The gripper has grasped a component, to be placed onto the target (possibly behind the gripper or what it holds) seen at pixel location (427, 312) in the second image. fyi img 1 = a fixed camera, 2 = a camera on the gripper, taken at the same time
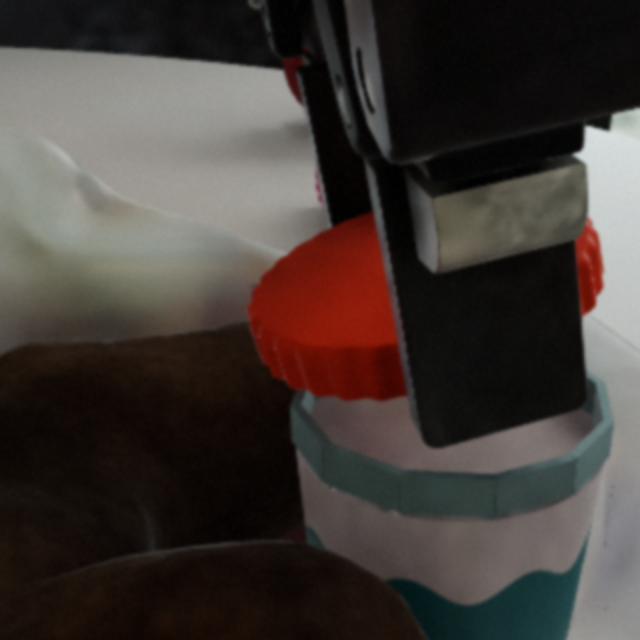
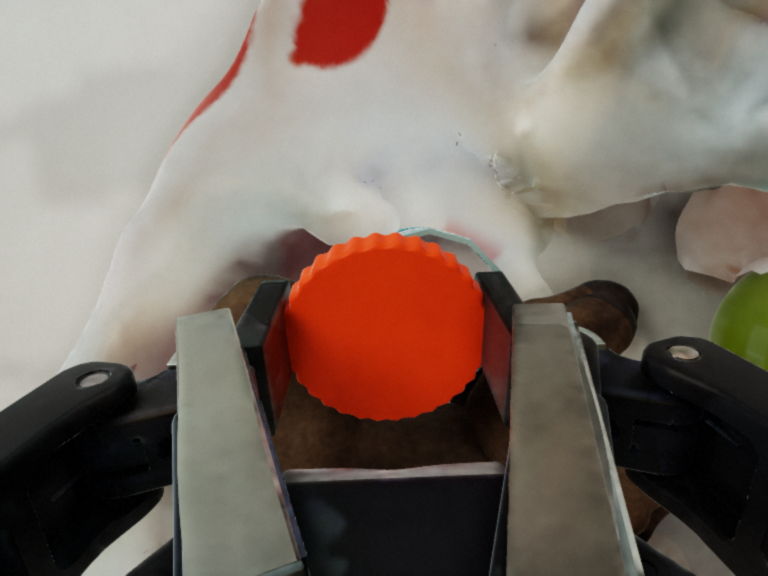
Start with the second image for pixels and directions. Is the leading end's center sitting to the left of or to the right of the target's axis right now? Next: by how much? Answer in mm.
11.6 mm left

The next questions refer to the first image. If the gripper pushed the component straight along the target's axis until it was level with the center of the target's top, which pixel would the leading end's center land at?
(429, 358)

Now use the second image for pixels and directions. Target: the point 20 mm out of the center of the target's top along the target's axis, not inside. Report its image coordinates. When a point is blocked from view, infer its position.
(435, 333)

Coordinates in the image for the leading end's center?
(385, 325)

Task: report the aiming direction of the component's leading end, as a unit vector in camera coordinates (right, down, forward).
[-0.02, -0.45, 0.89]

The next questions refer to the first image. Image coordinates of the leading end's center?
(431, 305)

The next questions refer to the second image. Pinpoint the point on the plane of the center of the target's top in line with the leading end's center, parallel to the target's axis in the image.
(385, 316)

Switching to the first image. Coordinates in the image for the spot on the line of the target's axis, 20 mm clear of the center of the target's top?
(460, 261)

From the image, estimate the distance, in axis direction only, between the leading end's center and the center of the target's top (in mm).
8.7

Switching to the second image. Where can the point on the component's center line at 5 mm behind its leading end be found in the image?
(386, 335)

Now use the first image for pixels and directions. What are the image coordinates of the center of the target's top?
(454, 393)

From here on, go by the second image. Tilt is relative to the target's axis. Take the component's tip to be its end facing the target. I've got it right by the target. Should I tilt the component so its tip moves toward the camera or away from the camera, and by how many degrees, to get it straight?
Tip away from the camera, 15°

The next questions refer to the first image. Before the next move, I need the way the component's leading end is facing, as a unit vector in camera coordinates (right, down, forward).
[0.20, 0.85, 0.49]
